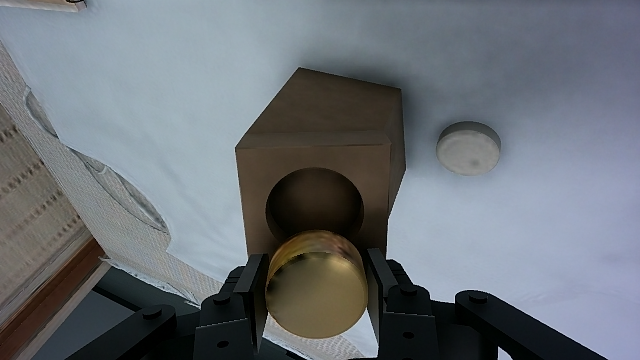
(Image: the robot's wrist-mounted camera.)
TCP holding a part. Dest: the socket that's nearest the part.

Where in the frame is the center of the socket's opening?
x=314, y=213
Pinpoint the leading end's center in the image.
x=316, y=271
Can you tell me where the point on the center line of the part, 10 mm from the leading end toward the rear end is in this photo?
x=316, y=285
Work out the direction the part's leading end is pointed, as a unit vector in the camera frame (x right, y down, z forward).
[-0.02, -0.33, 0.94]
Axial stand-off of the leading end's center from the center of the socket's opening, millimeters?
5.5 mm
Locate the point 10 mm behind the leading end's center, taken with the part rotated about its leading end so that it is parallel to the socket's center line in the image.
x=316, y=286
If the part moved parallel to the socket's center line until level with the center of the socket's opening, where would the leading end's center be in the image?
x=316, y=264
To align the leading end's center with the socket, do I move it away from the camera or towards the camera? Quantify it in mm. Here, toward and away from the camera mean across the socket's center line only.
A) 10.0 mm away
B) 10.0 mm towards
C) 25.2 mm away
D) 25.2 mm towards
D
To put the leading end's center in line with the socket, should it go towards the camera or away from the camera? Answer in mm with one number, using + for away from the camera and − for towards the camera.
-25.2
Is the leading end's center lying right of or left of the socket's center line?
Right
